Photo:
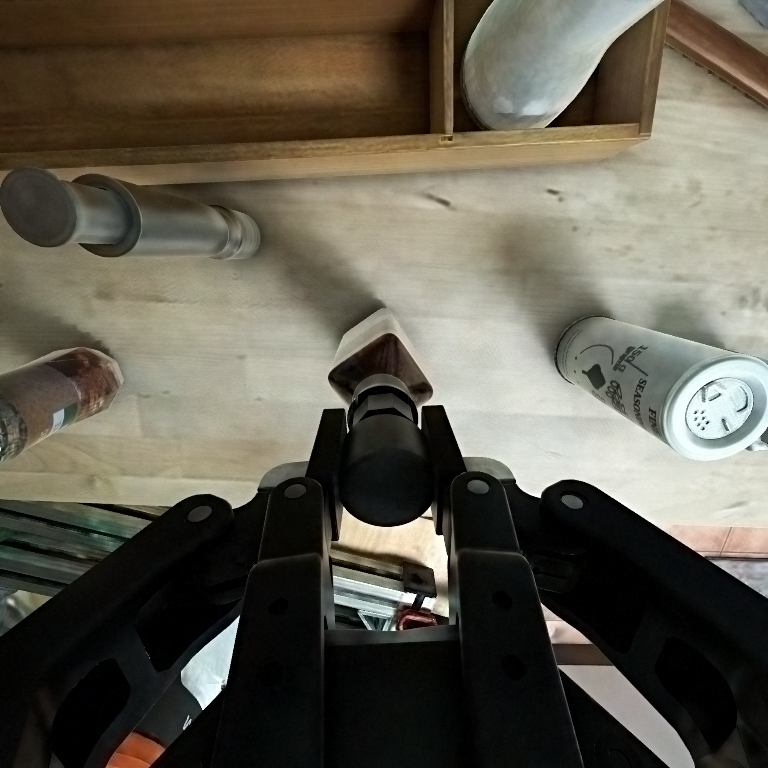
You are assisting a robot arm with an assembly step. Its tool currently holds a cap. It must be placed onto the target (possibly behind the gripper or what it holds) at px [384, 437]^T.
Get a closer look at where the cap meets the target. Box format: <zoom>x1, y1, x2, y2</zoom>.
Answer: <zoom>310, 380, 460, 530</zoom>
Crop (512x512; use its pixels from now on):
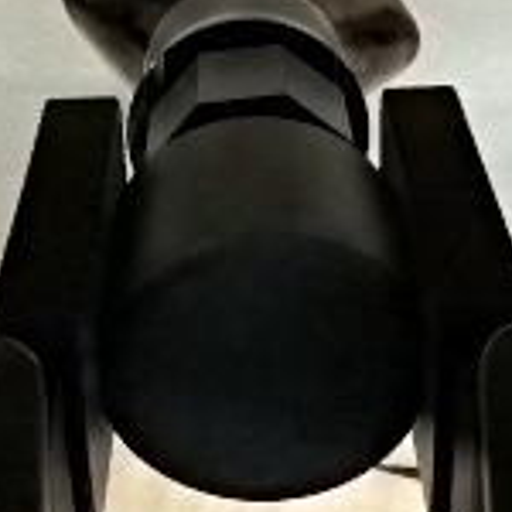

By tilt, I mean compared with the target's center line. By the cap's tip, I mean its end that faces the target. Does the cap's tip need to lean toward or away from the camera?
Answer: It needs to lean away from the camera.

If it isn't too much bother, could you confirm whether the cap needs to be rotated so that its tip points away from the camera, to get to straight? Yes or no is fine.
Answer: Yes

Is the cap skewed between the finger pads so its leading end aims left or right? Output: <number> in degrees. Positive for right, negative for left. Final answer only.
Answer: 0

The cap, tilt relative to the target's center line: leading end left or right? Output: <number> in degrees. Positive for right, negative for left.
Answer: 1

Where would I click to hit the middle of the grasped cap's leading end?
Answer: (257, 243)

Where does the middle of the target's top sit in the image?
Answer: (253, 195)

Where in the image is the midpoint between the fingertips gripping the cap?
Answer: (257, 181)

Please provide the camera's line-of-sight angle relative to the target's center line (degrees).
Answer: 26°

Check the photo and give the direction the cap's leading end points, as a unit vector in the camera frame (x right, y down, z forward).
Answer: [-0.02, -0.44, 0.90]

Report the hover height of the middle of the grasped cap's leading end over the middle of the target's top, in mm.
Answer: 10.1 mm

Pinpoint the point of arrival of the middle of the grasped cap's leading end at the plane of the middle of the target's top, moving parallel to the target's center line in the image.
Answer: (255, 194)

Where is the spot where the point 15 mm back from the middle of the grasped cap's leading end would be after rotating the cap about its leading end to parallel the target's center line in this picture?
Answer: (262, 333)
